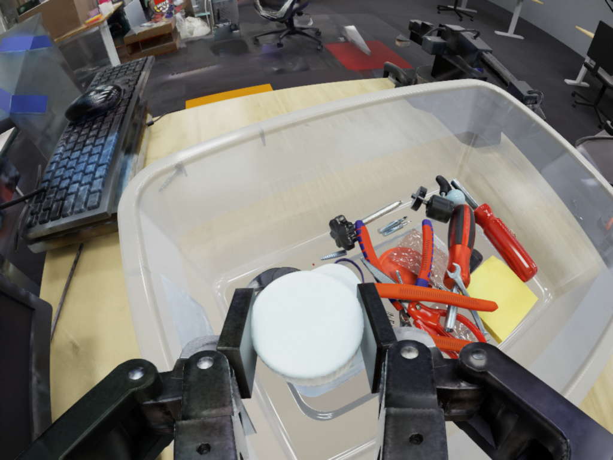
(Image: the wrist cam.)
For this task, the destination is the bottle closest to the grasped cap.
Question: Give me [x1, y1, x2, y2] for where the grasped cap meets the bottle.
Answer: [150, 180, 430, 460]
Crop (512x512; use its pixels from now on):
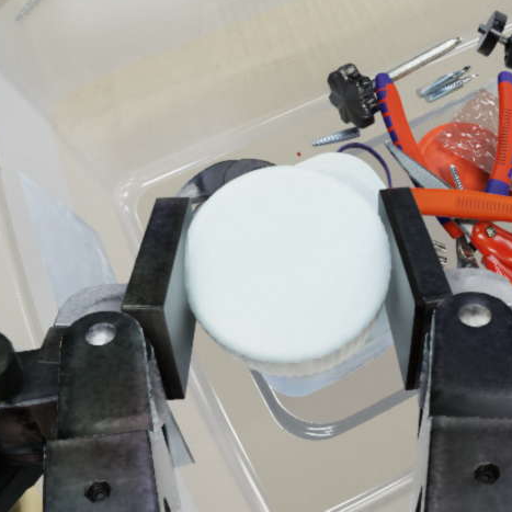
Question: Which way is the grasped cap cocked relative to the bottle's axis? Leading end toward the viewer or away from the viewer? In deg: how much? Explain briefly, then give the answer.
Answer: If it were straight, the grasped cap would be seen about 16° from end-on
It's seen about 15° from end-on
Its tail end leans 16 - 15 = 1° toward the viewer, so its leading end points away from the viewer
Final answer: Away, 1°
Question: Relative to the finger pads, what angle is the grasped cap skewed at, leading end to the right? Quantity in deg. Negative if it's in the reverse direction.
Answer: 2
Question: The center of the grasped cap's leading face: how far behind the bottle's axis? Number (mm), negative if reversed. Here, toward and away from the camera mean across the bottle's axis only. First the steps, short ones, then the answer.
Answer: Leading end at (290, 285), bottle at (325, 218)
Gap along the axis ≈ 8.4 mm
Pushed straight on, it lands at (290, 295)
Its miss has a component of 80.7 px toward the viewer
Scale that way ≈ 3.93 px/mm
Offset = 80.7 / 3.93 = 20.5 mm
Final answer: -20.5
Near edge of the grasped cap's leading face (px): (278, 377)
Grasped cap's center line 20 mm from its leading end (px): (284, 258)
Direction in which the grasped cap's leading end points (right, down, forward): [0.06, 0.57, 0.82]
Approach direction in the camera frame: [0.00, 0.58, 0.81]
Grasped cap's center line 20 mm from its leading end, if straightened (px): (291, 256)
